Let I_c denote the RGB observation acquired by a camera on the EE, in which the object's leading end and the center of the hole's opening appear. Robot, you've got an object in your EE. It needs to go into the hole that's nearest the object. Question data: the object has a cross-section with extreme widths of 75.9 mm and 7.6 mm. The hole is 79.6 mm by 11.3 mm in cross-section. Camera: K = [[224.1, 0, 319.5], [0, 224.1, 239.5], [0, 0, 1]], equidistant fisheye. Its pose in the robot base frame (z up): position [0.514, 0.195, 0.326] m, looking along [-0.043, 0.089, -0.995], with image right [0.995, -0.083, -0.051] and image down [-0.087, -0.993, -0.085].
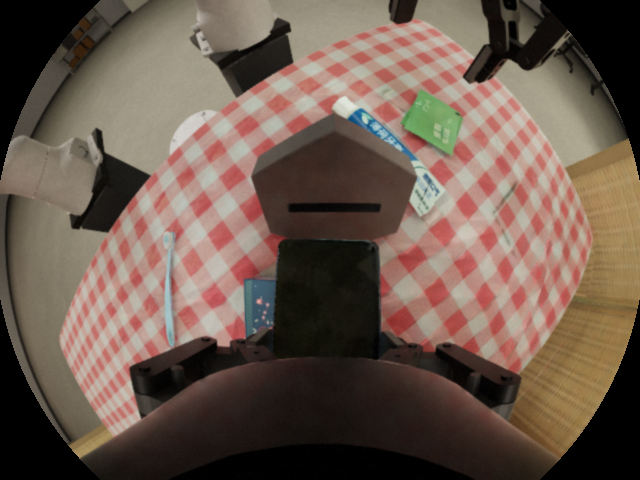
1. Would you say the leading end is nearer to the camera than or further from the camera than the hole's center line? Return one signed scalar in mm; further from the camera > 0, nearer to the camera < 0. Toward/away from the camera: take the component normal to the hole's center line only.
0

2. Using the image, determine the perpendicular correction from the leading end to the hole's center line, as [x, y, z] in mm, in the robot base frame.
[5.0, -0.3, 0.1]

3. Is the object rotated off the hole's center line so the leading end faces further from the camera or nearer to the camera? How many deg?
Nearer, 12°

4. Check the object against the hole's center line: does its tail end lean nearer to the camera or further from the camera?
Further

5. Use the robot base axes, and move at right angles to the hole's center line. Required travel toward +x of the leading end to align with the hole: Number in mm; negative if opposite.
+5

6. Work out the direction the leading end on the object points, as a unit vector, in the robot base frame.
[0.09, 0.95, -0.29]

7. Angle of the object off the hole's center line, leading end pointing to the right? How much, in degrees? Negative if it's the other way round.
+1

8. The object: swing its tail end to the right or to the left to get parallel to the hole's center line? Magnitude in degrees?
Right, 1°
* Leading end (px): (328, 240)
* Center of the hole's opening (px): (334, 207)
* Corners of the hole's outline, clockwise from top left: (286, 203), (381, 203), (379, 212), (288, 212)
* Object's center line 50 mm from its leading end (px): (327, 307)
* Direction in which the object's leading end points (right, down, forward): [0.03, -0.93, 0.37]
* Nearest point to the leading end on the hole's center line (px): (334, 240)
